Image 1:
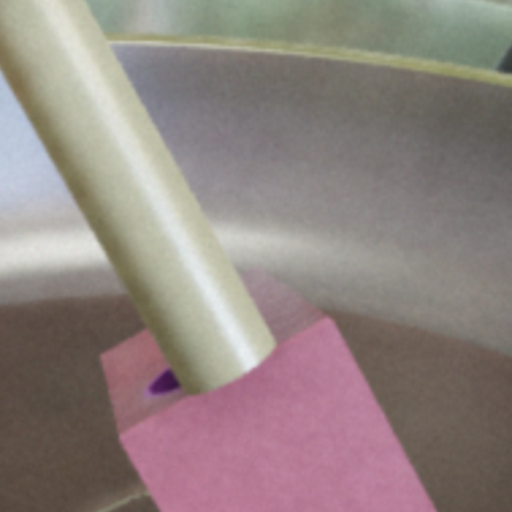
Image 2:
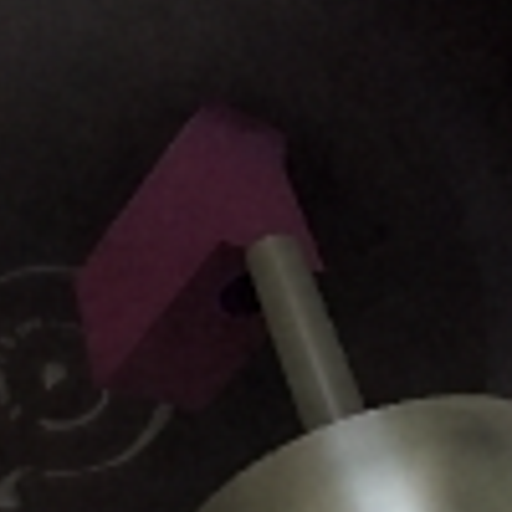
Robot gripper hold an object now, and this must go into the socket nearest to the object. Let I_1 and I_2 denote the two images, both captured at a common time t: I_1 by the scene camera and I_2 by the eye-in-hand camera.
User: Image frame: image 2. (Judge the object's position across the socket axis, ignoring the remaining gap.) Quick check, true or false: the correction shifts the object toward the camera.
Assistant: False
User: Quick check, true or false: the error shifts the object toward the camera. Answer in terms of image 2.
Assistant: True
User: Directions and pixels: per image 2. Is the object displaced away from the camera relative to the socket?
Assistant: No
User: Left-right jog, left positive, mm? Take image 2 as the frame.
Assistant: 6.3 mm
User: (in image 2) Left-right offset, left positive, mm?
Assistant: -6.3 mm
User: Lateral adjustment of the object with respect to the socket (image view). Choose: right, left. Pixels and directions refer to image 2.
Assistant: Left
